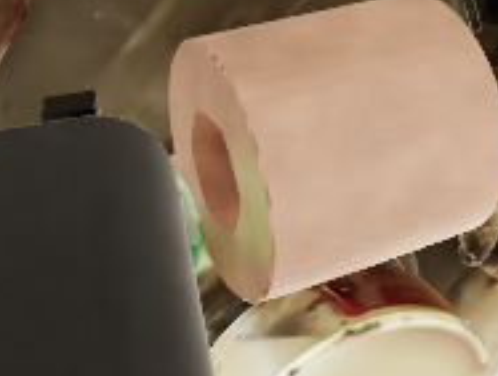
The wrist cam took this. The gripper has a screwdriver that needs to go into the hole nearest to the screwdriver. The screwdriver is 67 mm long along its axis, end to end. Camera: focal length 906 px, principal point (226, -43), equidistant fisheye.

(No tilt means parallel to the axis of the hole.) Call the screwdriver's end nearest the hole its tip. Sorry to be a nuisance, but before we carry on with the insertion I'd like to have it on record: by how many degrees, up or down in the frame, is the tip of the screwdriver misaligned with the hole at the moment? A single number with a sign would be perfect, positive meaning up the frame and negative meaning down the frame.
+3°

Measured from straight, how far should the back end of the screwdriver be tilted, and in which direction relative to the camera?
4°, toward the camera

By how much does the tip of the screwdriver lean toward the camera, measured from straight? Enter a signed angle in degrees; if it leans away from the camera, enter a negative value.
4°

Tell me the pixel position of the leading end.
(194, 214)

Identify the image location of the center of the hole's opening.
(214, 173)

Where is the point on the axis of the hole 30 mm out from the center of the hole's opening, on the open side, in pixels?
(88, 204)

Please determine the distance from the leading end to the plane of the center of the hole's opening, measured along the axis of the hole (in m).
0.006

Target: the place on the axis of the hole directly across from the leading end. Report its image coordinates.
(188, 179)

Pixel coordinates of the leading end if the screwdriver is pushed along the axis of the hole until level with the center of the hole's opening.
(220, 208)

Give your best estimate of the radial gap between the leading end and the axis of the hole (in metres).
0.009

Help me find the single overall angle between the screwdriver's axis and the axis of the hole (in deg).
5
